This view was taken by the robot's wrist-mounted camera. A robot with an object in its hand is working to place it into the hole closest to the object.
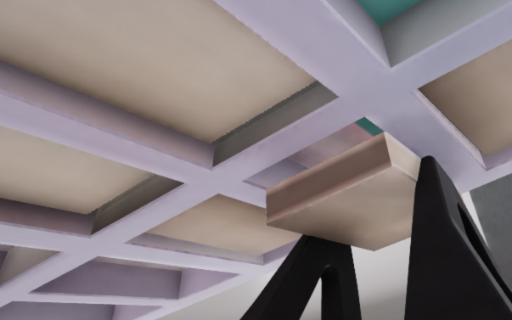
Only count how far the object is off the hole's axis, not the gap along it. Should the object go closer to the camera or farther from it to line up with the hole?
Farther
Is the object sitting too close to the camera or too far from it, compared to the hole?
Too close
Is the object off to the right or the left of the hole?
It's off to the right.
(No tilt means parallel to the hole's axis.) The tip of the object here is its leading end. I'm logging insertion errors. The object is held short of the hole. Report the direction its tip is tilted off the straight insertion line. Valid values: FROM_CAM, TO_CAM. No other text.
TO_CAM
